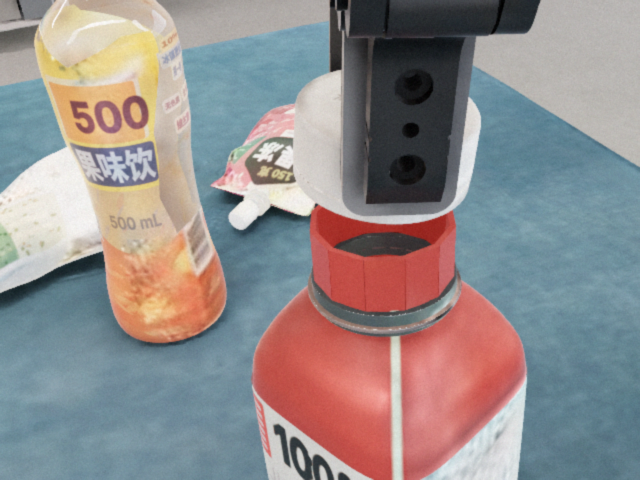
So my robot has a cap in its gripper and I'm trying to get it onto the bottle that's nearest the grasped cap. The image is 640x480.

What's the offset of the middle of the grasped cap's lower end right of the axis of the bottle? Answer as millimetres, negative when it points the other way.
0.1
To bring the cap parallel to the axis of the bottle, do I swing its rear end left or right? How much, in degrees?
left, 7°
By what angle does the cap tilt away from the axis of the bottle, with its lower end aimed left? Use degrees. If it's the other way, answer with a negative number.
7
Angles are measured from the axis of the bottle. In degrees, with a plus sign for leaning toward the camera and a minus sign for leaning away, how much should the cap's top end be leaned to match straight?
-3°
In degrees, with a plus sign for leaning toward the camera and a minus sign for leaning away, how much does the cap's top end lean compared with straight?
+3°
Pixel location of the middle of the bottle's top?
[381, 218]
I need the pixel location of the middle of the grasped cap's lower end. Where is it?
[380, 173]
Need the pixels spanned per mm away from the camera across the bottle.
2.3
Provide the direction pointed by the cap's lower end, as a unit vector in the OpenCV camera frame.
[-0.06, 0.79, 0.61]
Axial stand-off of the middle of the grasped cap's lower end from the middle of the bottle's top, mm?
11.3 mm
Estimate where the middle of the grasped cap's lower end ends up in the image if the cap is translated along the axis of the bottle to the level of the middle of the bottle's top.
[381, 214]
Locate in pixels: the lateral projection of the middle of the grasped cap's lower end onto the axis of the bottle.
[380, 176]
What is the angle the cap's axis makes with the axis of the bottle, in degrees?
8°
